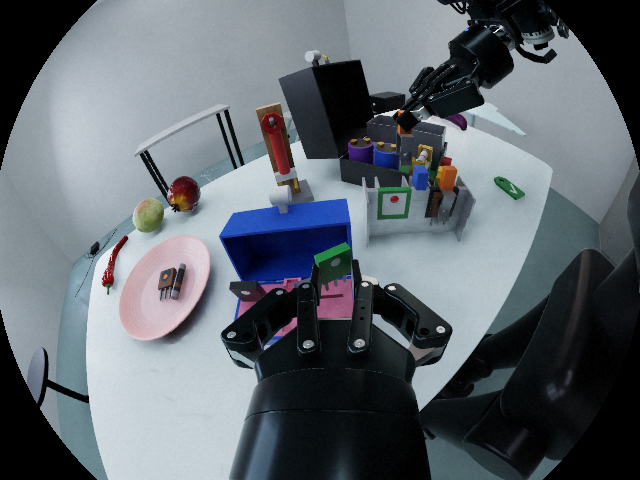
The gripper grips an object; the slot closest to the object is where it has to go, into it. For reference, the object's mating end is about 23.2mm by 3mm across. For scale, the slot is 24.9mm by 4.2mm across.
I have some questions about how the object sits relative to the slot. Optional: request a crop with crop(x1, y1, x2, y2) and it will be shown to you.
crop(300, 240, 400, 340)
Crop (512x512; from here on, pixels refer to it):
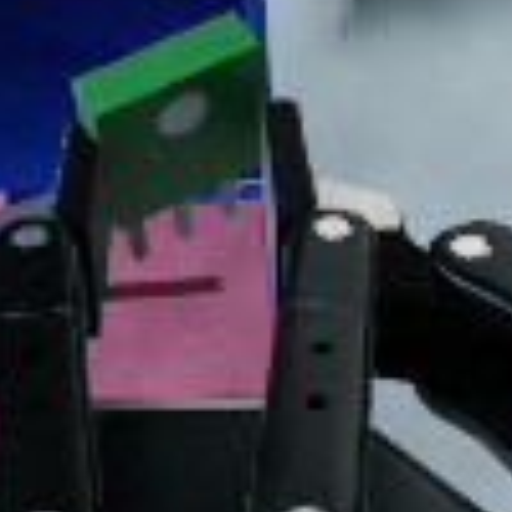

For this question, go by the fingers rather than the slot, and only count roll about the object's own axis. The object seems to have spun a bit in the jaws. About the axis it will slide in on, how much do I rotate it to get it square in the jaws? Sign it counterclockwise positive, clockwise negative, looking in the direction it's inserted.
-27°

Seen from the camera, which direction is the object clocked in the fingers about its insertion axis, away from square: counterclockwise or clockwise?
counterclockwise

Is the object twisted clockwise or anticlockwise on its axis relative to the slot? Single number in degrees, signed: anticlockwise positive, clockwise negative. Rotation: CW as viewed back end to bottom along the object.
25

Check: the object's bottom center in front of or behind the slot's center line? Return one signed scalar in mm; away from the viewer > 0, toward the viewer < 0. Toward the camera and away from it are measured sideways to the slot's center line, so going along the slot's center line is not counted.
1.1
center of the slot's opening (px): [162, 288]
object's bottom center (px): [185, 238]
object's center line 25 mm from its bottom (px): [177, 165]
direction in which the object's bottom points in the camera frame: [0.11, 0.69, 0.71]
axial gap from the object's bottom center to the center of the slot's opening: 16.5 mm
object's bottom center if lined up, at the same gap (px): [154, 249]
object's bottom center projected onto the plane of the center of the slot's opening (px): [191, 278]
